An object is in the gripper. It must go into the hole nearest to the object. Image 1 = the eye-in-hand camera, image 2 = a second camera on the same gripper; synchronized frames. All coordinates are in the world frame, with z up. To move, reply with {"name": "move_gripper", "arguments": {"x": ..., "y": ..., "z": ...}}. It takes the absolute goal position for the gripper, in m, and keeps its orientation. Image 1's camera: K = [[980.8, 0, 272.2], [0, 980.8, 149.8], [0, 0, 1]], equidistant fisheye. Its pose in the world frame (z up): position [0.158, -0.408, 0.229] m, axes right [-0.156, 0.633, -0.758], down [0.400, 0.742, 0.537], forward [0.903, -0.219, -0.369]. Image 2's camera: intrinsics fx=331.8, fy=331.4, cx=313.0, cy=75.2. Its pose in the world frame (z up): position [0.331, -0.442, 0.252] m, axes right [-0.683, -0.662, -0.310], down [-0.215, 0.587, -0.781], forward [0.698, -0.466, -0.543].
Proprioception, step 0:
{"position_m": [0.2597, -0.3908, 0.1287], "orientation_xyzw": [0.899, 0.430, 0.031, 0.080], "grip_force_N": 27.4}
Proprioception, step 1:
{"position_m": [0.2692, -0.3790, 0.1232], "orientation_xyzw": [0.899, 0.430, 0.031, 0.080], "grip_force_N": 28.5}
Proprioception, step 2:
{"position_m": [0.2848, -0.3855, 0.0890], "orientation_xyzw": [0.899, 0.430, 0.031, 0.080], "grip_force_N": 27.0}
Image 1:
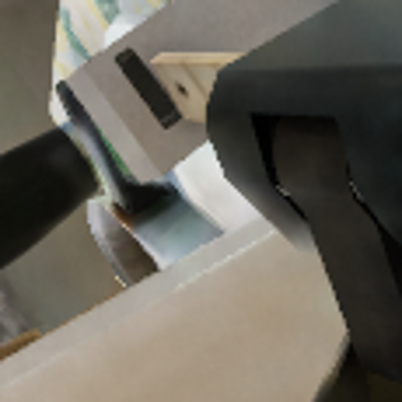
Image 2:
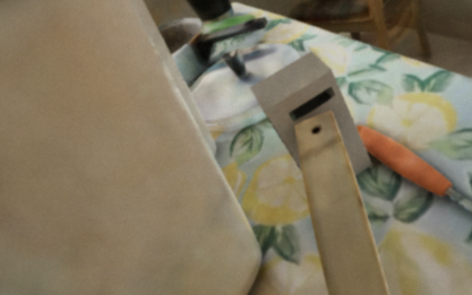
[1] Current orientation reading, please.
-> [0.899, 0.430, 0.031, 0.080]
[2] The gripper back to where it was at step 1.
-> {"name": "move_gripper", "arguments": {"x": 0.2692, "y": -0.3790, "z": 0.1232}}
